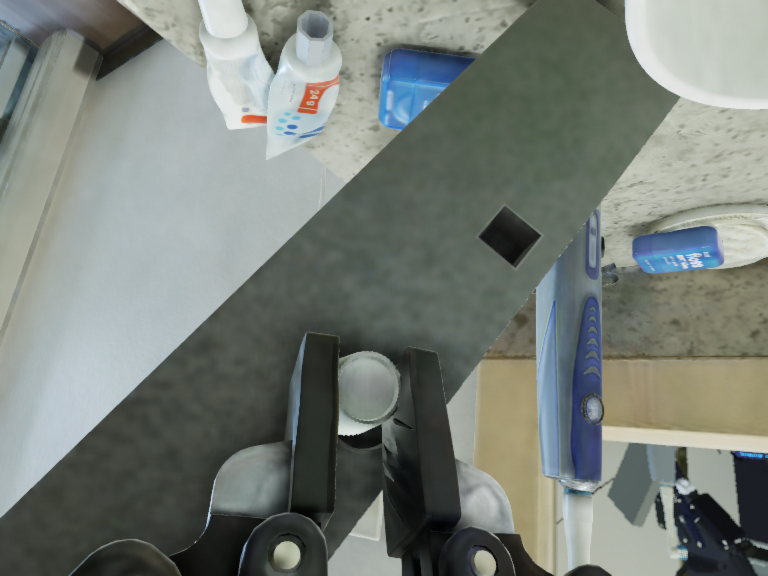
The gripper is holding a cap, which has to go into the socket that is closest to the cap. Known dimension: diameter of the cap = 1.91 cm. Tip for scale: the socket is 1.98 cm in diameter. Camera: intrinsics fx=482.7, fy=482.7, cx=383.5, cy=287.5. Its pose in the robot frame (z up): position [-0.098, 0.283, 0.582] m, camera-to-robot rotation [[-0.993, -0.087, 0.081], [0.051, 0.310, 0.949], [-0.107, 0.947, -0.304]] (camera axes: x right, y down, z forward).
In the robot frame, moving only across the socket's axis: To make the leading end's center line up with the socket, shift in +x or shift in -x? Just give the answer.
-x

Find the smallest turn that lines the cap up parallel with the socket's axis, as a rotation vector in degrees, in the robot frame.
[0, 0, 7]

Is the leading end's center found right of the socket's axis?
No

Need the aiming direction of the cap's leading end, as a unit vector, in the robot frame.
[0.32, 0.95, 0.01]

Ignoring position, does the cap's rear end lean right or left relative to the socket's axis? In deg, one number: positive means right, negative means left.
7

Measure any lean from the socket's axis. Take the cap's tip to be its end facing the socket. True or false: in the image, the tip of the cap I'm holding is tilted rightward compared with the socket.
False

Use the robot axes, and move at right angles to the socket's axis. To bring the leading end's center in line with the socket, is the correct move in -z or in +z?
+z

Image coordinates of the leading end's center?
[348, 395]

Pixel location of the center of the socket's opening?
[368, 408]

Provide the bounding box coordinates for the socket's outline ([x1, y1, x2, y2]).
[328, 368, 407, 450]

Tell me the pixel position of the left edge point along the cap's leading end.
[310, 394]

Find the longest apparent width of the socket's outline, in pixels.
82

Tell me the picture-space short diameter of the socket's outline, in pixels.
78

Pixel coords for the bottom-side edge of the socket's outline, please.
[368, 450]

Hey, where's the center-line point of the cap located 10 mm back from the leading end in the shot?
[357, 392]

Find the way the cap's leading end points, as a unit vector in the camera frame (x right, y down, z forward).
[-0.28, 0.27, 0.92]

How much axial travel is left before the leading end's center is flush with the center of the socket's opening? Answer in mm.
Unclear from nearly end-on: roughly 0 to 6 mm. A side view would settle it.

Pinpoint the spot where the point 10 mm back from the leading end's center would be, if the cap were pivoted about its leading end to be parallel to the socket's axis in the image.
[352, 392]

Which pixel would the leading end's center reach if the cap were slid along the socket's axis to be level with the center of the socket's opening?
[348, 395]
